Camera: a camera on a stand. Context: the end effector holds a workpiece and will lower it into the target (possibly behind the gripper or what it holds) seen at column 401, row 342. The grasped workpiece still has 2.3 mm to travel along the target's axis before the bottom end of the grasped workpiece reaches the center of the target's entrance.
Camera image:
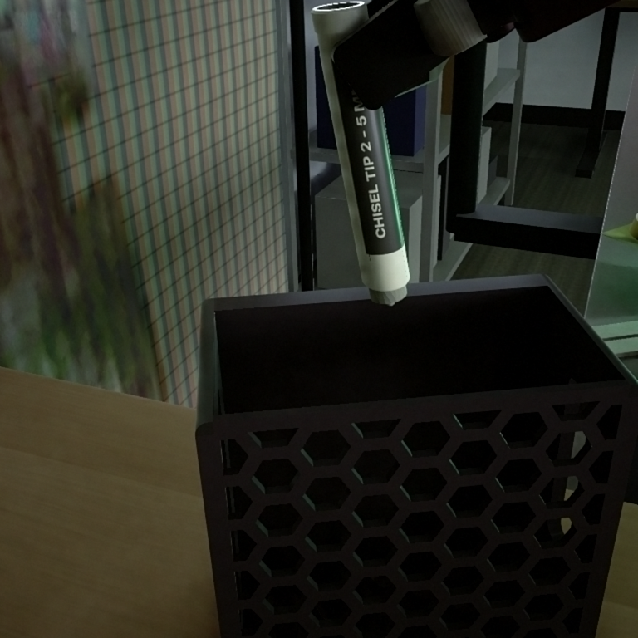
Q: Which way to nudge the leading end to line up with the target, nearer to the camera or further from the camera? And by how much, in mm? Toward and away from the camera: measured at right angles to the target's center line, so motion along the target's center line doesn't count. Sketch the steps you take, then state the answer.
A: Leading end at (390, 305), target at (401, 342)
Gap along the axis ≈ 2.3 mm
Pushed straight in, it lands at (390, 311)
Its miss has a component of 30.8 px further from the camera
Scale that way ≈ 1.41 px/mm
Offset = 30.8 / 1.41 = 21.8 mm
Answer: 21.8 mm nearer
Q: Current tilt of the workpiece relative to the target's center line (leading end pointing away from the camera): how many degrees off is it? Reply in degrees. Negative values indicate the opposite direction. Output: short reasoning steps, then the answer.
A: If it were straight, the workpiece would be seen about 62° from end-on
It's seen about 61° from end-on
Its top leans 62 - 61 = 1° nearer to the camera, so its leading end points further from the camera
Answer: 1
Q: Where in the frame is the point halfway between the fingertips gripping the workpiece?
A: (344, 77)
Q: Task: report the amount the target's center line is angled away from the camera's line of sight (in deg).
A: 60
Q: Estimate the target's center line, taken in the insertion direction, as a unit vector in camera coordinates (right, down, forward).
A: [0.03, 0.88, 0.48]
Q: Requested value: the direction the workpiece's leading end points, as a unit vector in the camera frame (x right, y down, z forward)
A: [0.19, 0.86, 0.48]
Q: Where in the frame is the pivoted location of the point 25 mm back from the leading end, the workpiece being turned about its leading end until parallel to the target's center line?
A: (391, 240)
